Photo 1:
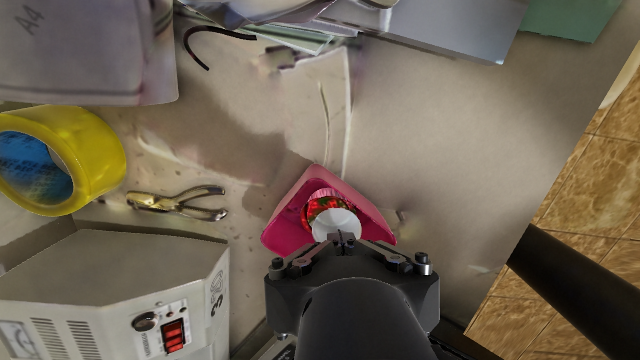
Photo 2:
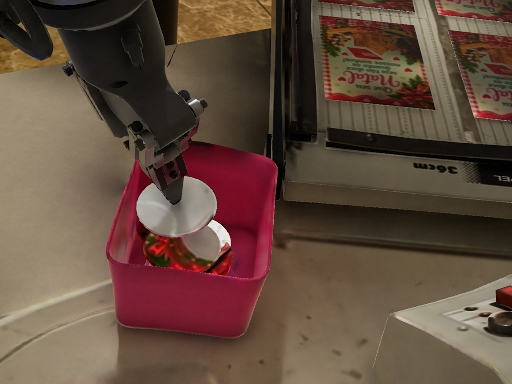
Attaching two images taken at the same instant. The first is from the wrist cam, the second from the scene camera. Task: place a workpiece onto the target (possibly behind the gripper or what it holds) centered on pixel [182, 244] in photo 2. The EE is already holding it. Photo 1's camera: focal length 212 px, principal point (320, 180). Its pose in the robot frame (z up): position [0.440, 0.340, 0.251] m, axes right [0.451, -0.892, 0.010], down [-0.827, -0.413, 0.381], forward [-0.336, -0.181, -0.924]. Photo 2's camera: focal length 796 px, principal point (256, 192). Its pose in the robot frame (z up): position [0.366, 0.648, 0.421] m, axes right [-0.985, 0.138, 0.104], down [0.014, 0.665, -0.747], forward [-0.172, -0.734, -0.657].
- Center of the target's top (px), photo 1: (328, 216)
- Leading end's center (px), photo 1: (336, 230)
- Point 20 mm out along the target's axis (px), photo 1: (329, 226)
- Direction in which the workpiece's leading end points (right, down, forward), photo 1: [0.02, -0.25, 0.97]
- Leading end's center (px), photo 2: (176, 206)
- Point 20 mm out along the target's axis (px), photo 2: (183, 223)
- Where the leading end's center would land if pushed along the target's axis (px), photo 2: (175, 238)
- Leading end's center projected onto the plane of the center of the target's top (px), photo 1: (334, 215)
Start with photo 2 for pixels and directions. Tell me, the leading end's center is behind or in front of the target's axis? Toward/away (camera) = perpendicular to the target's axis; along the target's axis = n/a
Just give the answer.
Behind
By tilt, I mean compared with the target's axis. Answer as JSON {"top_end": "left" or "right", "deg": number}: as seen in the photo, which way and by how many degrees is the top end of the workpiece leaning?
{"top_end": "left", "deg": 5}
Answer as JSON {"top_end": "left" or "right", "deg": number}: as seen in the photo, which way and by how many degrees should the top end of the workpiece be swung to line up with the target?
{"top_end": "right", "deg": 5}
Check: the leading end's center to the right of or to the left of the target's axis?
Left
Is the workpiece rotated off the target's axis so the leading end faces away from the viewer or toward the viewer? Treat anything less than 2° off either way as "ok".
Away
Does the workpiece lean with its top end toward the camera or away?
toward
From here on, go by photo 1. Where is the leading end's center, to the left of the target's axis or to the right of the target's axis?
Right
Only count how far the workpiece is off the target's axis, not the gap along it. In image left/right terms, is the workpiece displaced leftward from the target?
No
